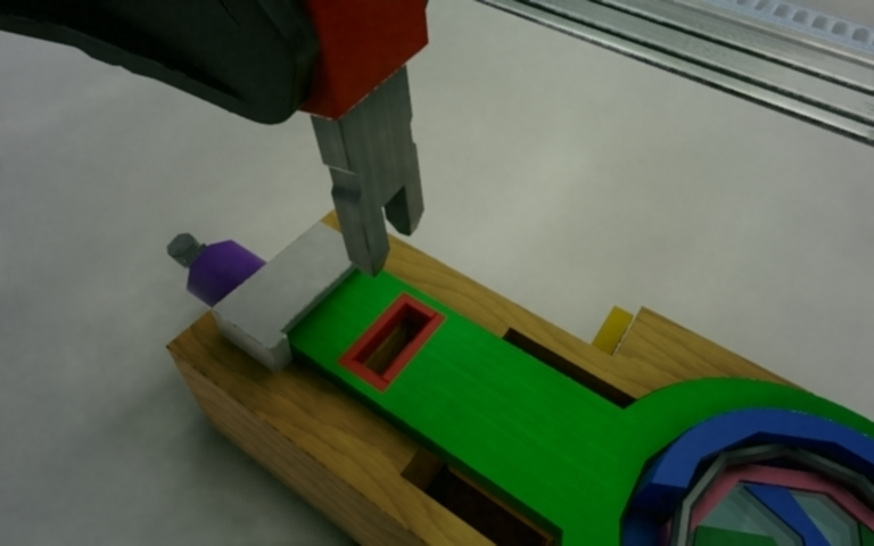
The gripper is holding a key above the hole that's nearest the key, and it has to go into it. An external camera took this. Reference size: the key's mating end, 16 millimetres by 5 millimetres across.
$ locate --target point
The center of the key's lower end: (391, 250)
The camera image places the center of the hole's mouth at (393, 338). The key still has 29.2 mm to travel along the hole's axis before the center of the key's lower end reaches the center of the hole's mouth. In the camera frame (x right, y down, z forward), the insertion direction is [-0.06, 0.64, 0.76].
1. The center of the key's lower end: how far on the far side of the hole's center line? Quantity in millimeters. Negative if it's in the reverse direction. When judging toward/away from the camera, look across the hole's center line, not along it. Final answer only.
-1.5
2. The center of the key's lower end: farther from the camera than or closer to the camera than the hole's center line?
Closer
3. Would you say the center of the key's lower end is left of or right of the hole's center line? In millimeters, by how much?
0.5 mm left
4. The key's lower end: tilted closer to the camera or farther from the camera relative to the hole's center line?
Closer
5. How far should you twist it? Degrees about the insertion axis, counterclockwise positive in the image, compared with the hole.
-4.7
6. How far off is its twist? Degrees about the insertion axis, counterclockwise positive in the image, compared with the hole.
+4.7
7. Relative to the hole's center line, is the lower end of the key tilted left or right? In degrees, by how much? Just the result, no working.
7.9° right
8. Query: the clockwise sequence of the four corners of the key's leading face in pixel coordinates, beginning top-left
(405, 222), (421, 227), (375, 281), (358, 275)
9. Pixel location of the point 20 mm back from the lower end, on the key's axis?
(372, 150)
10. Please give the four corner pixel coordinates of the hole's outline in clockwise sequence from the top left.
(405, 304), (430, 319), (380, 376), (355, 359)
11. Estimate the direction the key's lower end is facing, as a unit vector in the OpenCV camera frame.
[0.08, 0.69, 0.72]
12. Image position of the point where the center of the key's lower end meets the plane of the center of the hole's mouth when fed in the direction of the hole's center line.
(391, 344)
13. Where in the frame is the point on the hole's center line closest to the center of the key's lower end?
(394, 243)
